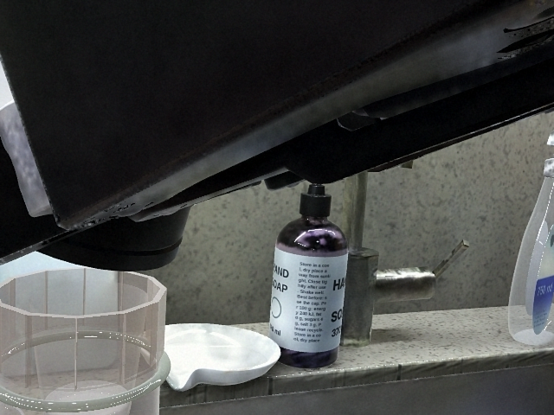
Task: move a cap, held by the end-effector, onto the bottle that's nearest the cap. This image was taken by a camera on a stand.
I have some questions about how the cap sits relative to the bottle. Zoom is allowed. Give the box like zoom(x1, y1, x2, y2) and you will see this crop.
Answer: zoom(0, 110, 300, 410)
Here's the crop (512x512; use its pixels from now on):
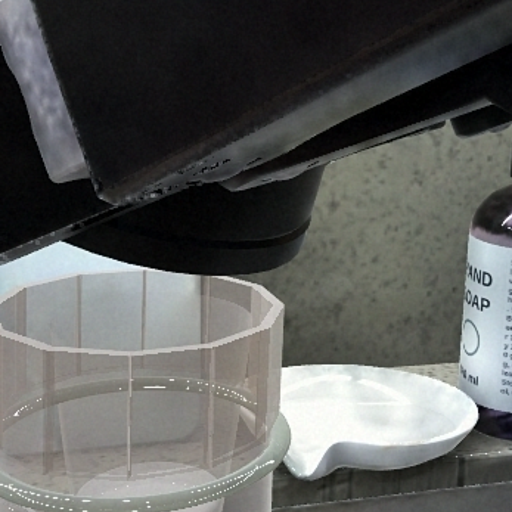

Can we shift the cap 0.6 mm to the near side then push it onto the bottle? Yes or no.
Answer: No. Tilt the cap's tail end 15 deg left and 11 deg to the far side, pivoting on its lower end. Then make that move, and guide it straight on.
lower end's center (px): (142, 193)
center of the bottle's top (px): (138, 306)
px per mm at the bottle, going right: 8.4
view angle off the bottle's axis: 73 deg
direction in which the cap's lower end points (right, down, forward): [-0.37, 0.90, 0.25]
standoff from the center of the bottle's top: 14.1 mm
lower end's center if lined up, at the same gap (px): (141, 194)
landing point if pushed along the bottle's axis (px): (140, 304)
